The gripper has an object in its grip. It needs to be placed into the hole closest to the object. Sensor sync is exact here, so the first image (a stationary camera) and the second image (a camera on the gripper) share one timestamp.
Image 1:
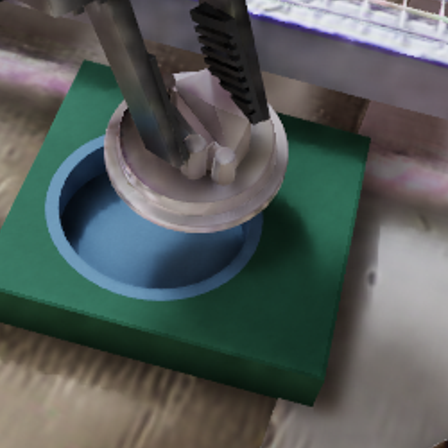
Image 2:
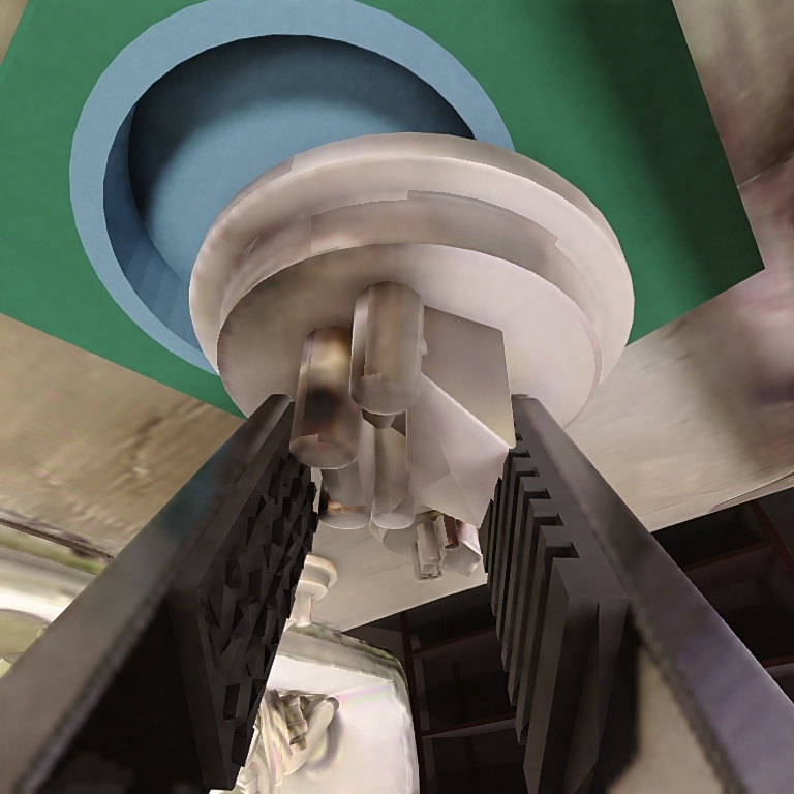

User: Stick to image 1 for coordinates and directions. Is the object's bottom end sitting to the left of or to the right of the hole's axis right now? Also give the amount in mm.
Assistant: Right, 12 mm

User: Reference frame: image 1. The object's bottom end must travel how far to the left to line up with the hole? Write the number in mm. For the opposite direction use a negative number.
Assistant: 12

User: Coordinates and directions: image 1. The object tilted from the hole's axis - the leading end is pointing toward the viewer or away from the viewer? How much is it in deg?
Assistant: Away, 9°

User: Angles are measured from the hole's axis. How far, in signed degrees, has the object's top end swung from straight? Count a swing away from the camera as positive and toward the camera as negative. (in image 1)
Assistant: -9°

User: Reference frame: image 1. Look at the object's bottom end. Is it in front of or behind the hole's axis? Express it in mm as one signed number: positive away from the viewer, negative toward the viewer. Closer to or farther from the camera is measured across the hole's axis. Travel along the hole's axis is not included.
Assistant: 10

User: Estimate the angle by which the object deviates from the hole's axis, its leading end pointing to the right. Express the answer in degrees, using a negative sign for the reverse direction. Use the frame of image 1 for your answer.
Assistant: 3
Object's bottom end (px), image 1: (196, 153)
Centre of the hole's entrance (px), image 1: (156, 208)
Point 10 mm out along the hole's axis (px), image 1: (158, 192)
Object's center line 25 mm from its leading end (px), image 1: (199, 114)
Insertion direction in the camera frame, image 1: [-0.16, 0.60, 0.78]
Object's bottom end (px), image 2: (408, 334)
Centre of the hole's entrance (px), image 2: (314, 260)
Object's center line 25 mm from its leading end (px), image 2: (403, 471)
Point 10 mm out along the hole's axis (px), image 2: (314, 292)
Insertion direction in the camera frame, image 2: [-0.11, -0.77, 0.63]
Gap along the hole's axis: 23 mm
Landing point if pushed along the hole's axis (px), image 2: (393, 252)
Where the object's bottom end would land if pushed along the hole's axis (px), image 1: (189, 192)

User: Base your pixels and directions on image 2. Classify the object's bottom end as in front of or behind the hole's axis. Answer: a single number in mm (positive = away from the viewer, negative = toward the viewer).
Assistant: 0

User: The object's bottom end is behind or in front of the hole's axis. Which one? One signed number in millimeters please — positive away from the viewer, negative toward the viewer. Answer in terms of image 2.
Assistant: 0

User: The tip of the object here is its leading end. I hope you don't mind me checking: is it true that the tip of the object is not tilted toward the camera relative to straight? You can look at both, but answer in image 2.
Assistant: No

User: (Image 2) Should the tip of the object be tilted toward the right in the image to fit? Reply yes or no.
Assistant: no

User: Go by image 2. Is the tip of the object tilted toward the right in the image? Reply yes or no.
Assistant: yes
